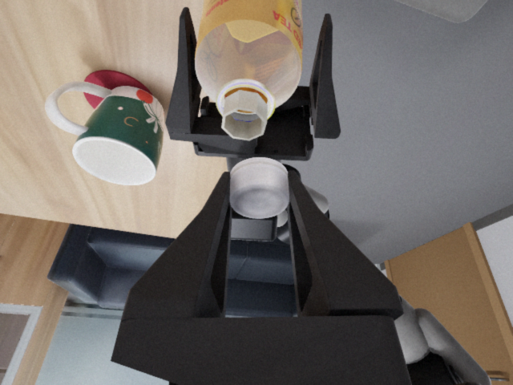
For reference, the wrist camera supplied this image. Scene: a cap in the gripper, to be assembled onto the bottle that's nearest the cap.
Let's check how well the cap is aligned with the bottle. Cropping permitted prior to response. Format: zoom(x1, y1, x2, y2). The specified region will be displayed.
zoom(180, 100, 330, 250)
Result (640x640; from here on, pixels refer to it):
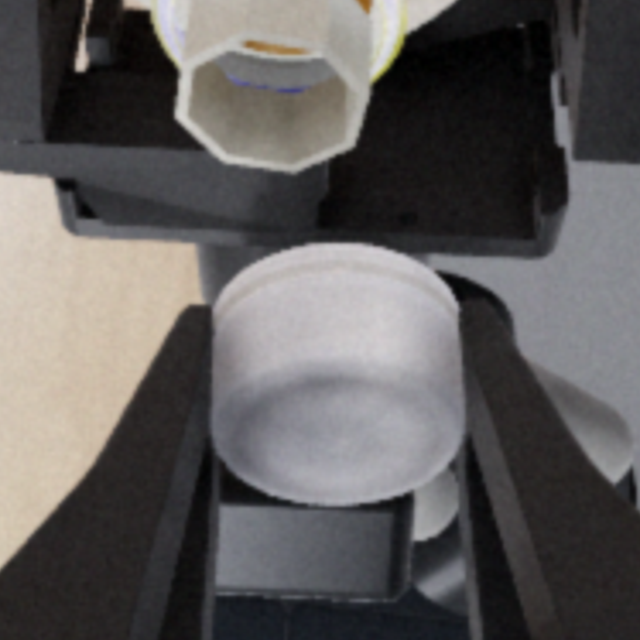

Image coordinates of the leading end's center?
x=335, y=331

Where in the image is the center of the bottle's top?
x=271, y=106

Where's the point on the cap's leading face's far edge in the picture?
x=328, y=407

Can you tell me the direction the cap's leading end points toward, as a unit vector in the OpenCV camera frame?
[-0.01, -0.79, 0.61]

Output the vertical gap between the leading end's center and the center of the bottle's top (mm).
23 mm

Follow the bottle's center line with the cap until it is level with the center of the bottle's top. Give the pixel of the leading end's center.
x=342, y=181

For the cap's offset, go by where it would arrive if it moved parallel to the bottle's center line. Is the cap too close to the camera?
No.

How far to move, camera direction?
13 mm toward the camera.

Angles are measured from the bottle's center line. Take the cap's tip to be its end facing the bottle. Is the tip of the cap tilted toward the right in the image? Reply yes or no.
no

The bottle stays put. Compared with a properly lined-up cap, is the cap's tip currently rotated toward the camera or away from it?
The tip is rotated 6.7° away from the camera.

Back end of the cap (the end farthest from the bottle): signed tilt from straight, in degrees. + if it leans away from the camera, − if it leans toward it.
-6.7°
